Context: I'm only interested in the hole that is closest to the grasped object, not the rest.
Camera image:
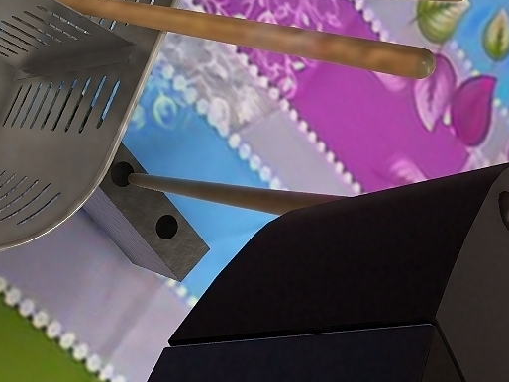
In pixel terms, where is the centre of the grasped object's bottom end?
[131, 178]

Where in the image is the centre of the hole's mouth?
[122, 174]

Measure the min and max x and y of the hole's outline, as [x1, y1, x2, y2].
[110, 161, 134, 187]

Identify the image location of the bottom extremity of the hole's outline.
[120, 187]

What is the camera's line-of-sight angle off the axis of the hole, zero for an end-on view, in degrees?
25

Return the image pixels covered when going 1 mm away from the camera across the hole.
2.2

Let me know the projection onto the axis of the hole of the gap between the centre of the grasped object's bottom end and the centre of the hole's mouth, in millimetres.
2.5

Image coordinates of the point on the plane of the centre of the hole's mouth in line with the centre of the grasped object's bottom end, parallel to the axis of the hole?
[128, 178]

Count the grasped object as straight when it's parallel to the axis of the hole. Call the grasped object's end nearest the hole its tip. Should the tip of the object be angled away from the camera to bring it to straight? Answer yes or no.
no

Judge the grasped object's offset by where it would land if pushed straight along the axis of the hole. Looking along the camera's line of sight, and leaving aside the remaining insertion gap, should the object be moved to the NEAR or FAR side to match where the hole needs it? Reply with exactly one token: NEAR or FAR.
NEAR

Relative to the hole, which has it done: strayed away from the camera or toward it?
away

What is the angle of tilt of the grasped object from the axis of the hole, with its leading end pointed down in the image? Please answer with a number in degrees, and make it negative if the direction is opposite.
0
